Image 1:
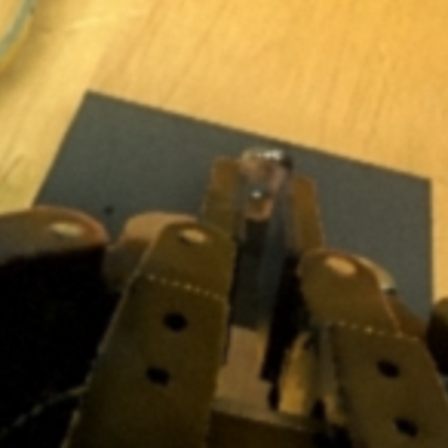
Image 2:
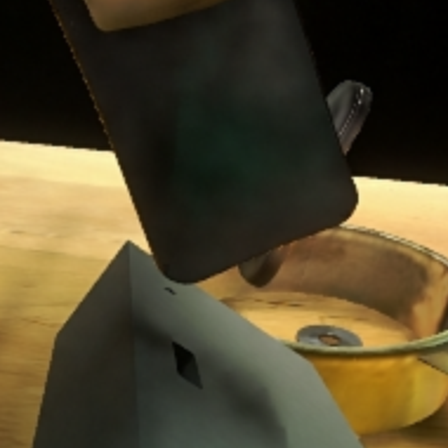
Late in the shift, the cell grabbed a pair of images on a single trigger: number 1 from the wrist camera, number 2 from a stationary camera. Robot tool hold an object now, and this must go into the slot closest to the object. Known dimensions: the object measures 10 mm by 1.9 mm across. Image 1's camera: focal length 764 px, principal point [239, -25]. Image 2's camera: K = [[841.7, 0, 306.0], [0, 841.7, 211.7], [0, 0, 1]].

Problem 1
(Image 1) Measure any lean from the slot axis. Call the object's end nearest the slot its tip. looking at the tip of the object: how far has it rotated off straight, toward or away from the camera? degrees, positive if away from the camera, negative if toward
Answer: +7°
